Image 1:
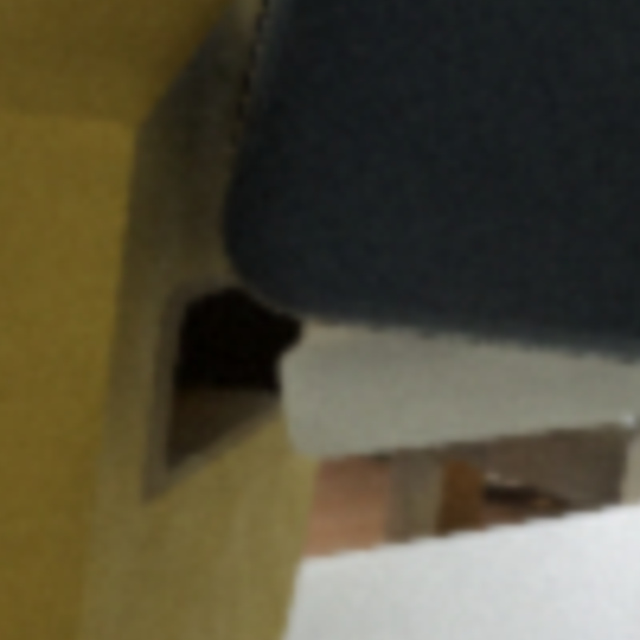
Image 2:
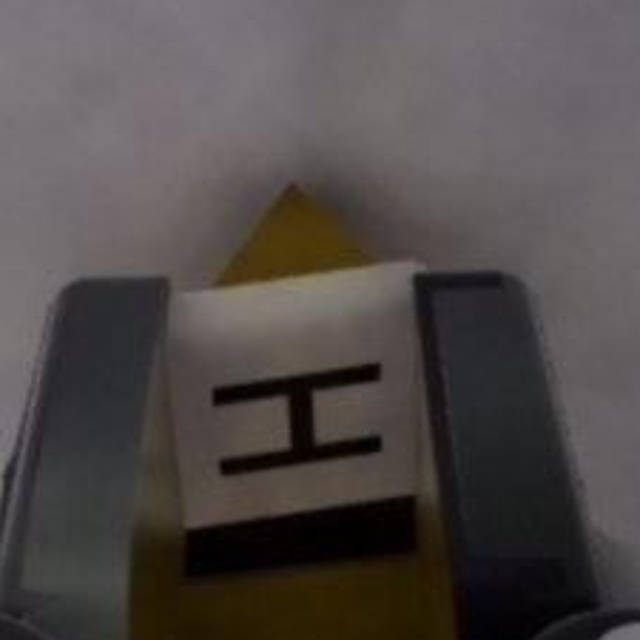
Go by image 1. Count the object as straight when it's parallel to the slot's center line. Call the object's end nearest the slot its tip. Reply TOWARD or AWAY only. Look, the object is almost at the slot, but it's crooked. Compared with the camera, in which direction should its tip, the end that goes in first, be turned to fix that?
TOWARD
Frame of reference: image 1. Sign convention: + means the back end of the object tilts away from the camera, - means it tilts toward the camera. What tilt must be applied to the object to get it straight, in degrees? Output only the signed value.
+7.7
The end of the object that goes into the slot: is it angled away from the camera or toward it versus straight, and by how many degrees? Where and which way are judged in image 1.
Away from the camera, 7.7°
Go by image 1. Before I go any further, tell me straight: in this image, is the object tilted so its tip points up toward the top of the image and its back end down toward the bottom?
No
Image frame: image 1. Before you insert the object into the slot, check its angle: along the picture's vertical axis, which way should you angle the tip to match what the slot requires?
Up
